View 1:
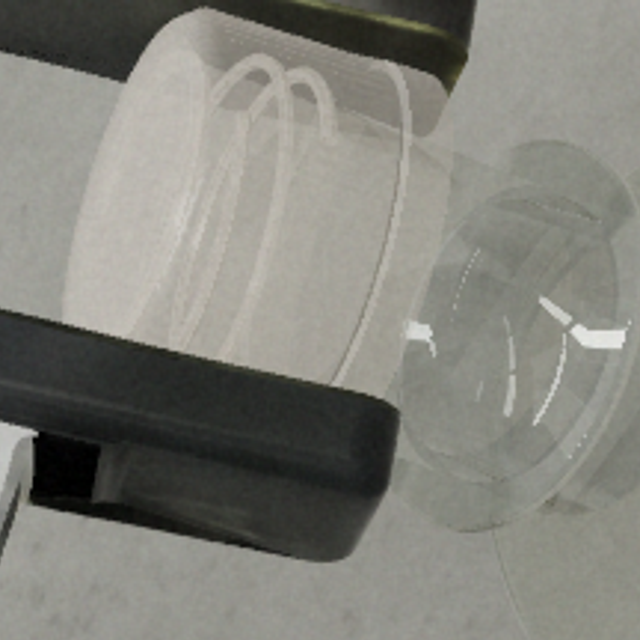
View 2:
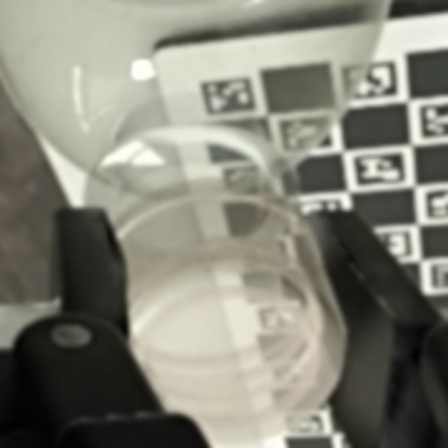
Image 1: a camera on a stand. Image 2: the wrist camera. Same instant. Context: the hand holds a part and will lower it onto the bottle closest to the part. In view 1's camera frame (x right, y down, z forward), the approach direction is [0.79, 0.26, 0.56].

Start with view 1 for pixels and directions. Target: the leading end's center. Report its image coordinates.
(367, 269)
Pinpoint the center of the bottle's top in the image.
(483, 326)
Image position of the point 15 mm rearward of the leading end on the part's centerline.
(185, 213)
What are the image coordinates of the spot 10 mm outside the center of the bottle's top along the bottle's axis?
(383, 289)
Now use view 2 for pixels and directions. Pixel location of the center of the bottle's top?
(190, 210)
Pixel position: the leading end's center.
(205, 270)
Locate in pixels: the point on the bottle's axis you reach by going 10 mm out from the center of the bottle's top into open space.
(193, 266)
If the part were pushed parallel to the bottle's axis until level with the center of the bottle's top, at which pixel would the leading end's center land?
(201, 207)
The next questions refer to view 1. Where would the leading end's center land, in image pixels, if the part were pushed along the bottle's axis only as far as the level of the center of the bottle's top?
(478, 311)
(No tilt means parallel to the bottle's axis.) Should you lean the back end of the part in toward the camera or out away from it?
toward
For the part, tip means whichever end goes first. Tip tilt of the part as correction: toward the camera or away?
As correction, the tip should be tilted 17° away from the camera.
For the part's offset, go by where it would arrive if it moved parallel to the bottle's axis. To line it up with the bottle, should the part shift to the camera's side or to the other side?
the camera's side
